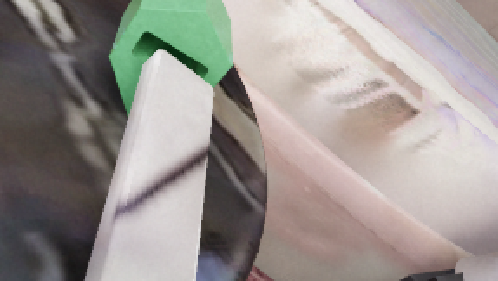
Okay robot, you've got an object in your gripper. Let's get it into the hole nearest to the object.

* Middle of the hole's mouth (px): (170, 61)
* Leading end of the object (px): (179, 74)
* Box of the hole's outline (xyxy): [131, 31, 208, 88]
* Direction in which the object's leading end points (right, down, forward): [0.16, -0.73, 0.67]
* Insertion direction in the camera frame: [0.11, -0.66, 0.74]
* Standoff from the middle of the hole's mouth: 4 mm
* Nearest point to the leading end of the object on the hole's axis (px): (169, 66)
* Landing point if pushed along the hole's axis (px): (180, 70)

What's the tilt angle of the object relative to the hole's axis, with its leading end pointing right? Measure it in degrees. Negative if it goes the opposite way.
+2

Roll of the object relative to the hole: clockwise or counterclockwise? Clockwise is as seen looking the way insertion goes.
Clockwise

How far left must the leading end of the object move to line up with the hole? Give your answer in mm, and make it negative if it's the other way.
+5

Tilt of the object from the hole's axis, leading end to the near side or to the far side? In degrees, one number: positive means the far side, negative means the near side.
-6

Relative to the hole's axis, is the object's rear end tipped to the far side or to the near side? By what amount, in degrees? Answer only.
Far side, 6°

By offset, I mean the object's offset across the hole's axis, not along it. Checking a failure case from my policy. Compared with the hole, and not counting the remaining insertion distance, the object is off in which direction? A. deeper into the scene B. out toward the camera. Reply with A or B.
A

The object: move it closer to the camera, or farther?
Closer
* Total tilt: 6°
